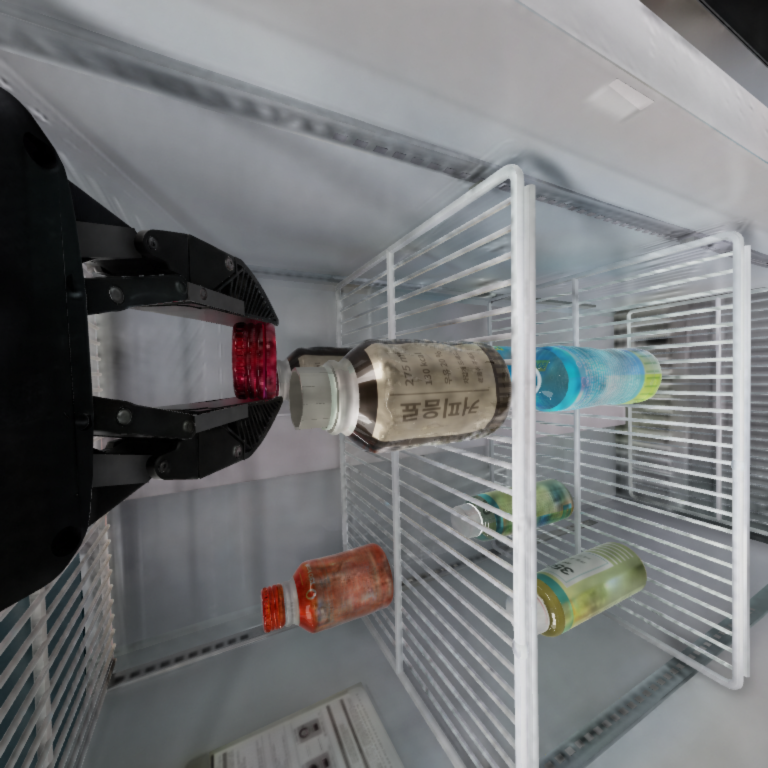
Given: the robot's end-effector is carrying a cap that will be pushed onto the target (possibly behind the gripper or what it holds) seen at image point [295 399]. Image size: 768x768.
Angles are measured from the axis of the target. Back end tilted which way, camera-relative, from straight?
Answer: Away from the camera.
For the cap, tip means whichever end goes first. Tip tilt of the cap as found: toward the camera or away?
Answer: As found, the tip is tilted 6.1° toward the camera.
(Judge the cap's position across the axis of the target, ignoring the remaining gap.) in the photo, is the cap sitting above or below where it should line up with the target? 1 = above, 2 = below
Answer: 1
